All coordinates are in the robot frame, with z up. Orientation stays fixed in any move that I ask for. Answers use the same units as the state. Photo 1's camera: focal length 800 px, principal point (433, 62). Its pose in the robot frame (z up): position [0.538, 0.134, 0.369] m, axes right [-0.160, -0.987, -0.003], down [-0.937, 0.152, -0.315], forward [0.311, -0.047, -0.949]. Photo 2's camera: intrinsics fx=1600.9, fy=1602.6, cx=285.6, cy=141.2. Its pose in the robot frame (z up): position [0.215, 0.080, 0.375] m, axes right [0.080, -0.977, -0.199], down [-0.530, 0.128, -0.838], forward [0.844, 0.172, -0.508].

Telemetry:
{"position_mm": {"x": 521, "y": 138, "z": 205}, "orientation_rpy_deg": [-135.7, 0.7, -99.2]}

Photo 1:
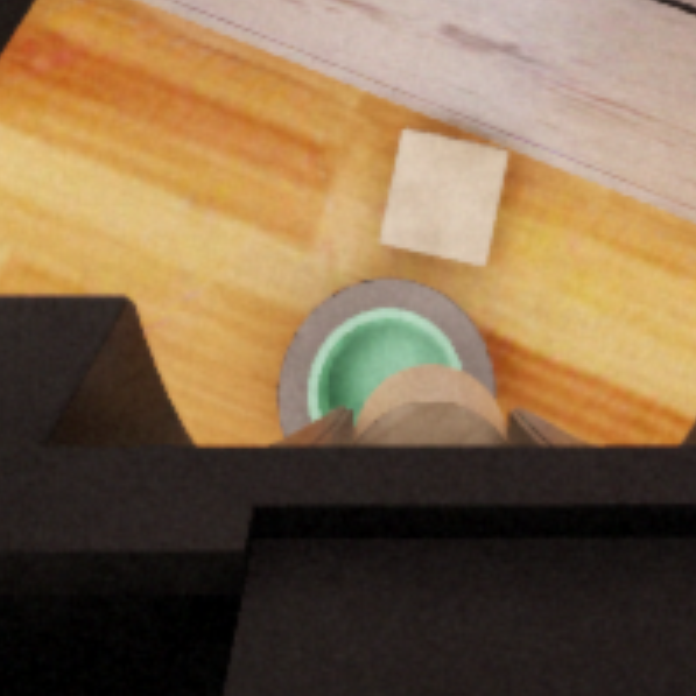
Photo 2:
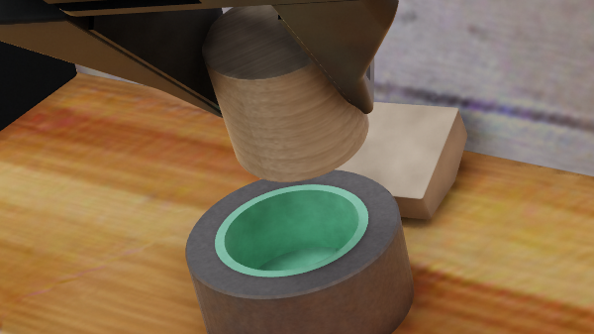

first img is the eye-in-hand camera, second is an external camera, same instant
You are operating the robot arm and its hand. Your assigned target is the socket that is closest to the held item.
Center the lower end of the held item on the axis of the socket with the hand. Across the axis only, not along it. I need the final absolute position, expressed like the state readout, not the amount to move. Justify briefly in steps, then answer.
Now at {"x": 521, "y": 138, "z": 205}
Move by {"x": 9, "y": 9, "z": 0}
x: 521 + 9 = 530
y: 138 + 9 = 147
z: 205 + 0 = 205
Answer: {"x": 530, "y": 147, "z": 205}
